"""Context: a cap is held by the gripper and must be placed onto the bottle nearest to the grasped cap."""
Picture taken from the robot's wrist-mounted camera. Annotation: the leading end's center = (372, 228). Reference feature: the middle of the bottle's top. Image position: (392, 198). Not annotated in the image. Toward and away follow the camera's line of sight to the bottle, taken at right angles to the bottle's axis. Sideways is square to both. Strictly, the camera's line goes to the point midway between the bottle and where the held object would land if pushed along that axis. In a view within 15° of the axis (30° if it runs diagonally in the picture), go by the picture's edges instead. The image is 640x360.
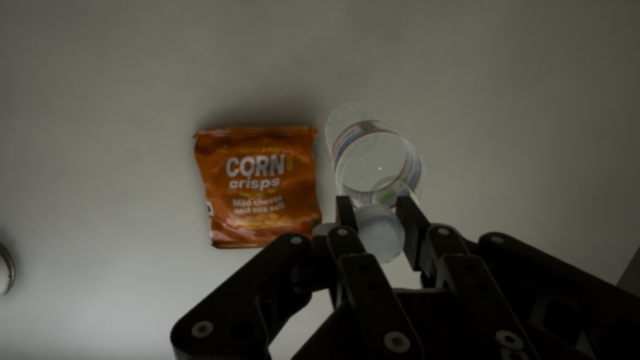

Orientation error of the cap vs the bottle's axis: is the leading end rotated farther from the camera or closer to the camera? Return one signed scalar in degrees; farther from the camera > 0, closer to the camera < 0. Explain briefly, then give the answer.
Leading end at (372, 228)
10 mm back along its center line: (376, 237)
If it were straight, that would be at (376, 239)
The difference has a component of 1.5 px closer to the camera
At about 1.7 px/mm, that's 1.5 / 1.7 = 0.9 mm
Its tail end leans asin(0.9 / 10) = 5° that way, so its leading end points farther from the camera
Answer: 5

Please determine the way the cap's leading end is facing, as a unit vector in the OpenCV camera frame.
[-0.05, -0.29, 0.95]

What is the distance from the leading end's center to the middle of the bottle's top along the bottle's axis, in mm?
34.7 mm

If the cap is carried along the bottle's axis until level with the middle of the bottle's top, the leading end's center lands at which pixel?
(361, 199)
